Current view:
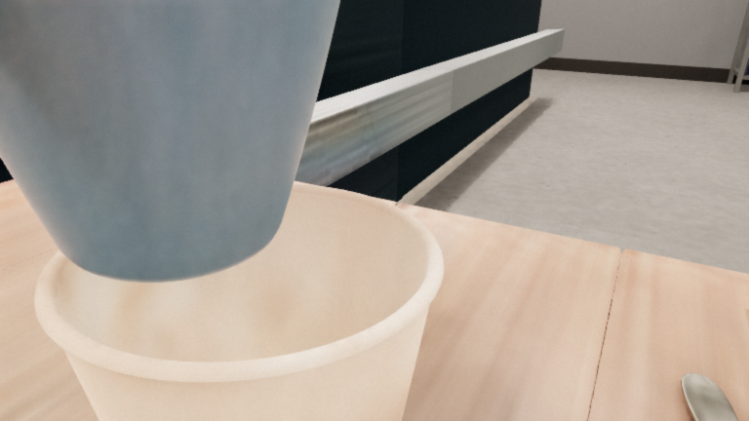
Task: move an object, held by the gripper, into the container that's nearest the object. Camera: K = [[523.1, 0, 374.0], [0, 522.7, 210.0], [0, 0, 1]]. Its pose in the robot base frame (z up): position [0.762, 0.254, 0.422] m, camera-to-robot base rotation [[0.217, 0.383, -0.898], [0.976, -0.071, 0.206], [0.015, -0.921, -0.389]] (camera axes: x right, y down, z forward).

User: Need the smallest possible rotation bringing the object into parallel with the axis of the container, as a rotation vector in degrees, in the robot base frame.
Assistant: [2, -6, 0]

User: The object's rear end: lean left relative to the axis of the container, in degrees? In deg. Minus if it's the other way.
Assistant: -2

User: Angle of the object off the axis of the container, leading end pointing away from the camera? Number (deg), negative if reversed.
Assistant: +7

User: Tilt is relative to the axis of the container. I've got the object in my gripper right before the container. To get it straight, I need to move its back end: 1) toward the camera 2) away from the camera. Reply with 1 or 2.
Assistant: 2

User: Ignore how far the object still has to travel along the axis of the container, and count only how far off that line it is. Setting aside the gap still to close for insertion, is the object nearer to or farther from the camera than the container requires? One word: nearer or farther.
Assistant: farther

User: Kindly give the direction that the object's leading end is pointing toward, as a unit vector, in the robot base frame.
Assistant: [-0.11, -0.04, -0.99]
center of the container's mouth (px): (252, 246)
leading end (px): (176, 225)
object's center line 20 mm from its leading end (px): (167, 146)
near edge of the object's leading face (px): (176, 286)
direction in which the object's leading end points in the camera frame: [-0.08, 0.87, 0.48]
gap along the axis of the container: 4.4 mm
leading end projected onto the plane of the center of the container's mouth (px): (179, 242)
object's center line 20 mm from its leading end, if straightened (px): (164, 143)
